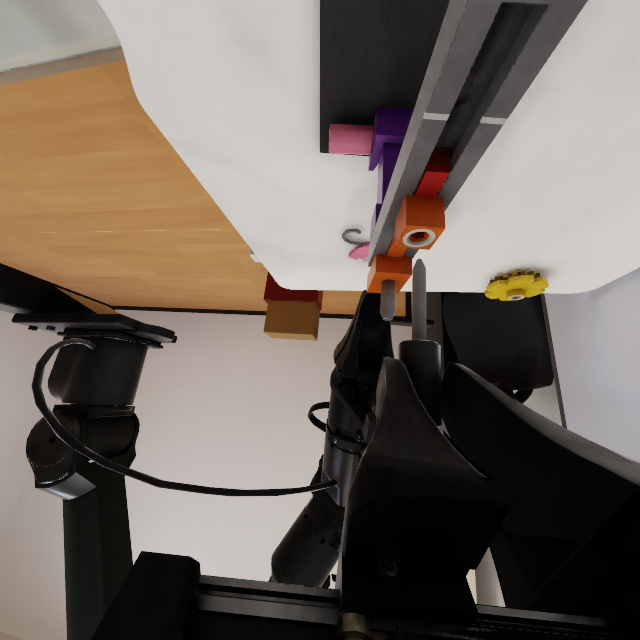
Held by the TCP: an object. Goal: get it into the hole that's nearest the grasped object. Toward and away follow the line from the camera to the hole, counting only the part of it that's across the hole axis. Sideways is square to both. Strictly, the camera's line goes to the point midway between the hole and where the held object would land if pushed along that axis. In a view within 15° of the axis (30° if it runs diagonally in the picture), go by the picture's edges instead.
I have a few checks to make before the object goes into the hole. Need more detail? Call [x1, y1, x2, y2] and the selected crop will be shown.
[360, 200, 470, 310]
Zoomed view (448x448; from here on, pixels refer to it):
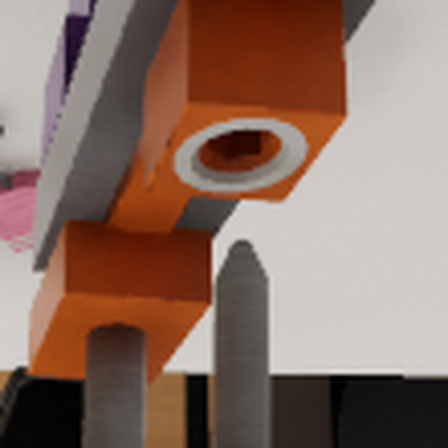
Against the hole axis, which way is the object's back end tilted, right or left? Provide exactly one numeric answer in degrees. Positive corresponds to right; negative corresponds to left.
-1
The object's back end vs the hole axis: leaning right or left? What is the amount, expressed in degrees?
1° left
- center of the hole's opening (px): [239, 157]
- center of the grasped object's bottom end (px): [241, 241]
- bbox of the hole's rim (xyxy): [194, 131, 284, 181]
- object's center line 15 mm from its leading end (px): [240, 362]
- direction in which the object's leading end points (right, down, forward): [0.09, -0.97, 0.22]
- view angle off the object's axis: 64°
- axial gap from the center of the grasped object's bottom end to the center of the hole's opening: 11.4 mm
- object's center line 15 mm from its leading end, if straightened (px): [243, 359]
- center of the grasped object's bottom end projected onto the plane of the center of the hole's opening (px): [239, 157]
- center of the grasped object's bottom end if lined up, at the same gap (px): [240, 241]
